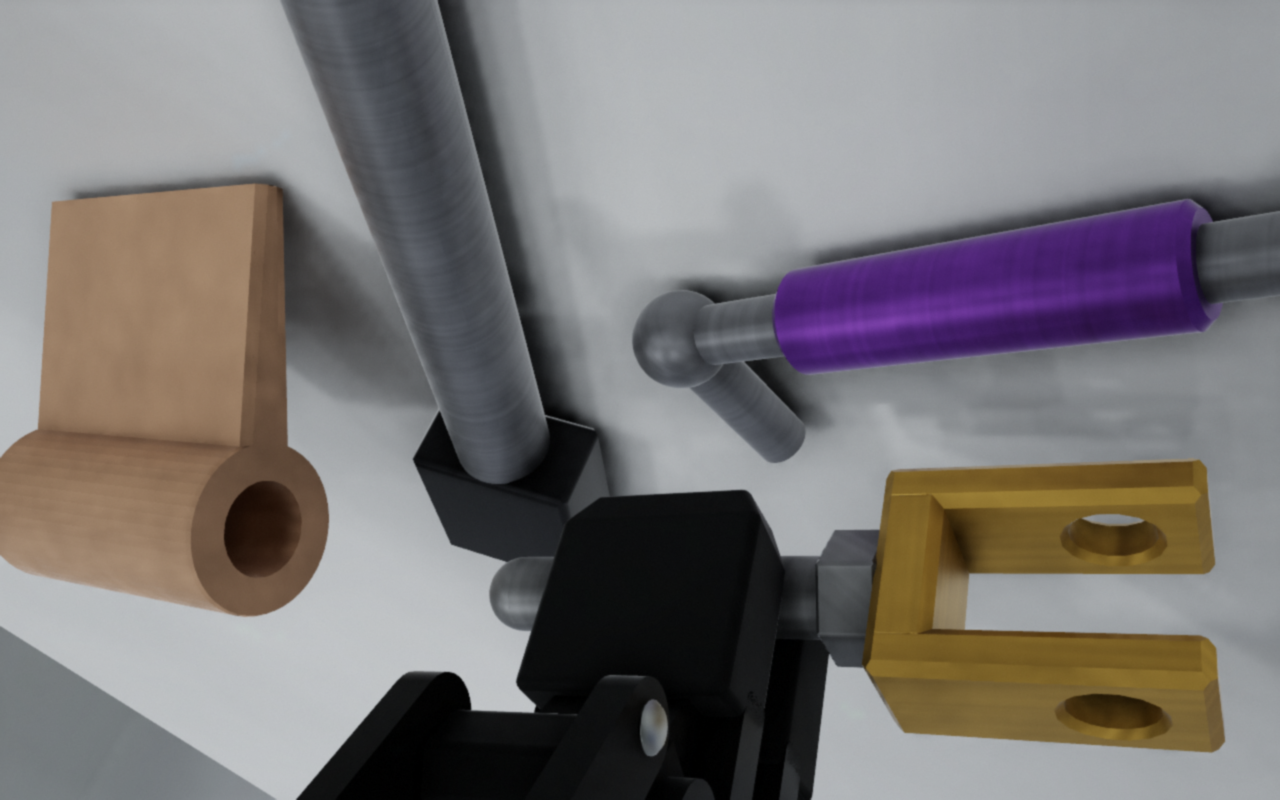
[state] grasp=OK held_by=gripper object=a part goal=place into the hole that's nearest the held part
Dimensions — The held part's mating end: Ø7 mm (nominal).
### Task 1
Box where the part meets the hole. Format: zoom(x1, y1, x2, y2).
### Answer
zoom(110, 300, 610, 800)
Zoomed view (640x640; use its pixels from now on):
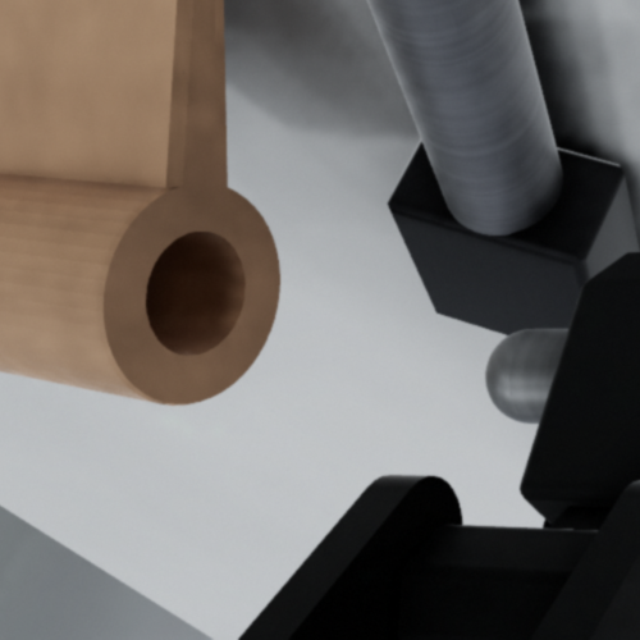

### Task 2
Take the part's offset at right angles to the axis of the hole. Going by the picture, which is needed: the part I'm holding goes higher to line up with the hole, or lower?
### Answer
higher

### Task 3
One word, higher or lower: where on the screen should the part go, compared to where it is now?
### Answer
higher

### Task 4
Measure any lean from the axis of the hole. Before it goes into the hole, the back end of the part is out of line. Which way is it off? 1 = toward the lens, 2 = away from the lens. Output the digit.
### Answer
2

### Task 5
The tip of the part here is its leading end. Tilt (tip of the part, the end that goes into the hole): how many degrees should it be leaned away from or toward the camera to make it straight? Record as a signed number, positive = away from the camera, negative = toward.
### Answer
4°

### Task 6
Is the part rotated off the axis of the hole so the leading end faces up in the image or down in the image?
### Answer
down
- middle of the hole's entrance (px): (197, 293)
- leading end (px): (493, 375)
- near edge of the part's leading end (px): (471, 372)
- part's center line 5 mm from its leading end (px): (549, 376)
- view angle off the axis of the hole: 41°
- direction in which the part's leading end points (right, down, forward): [-0.89, 0.06, 0.45]
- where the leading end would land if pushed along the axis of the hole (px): (189, 327)
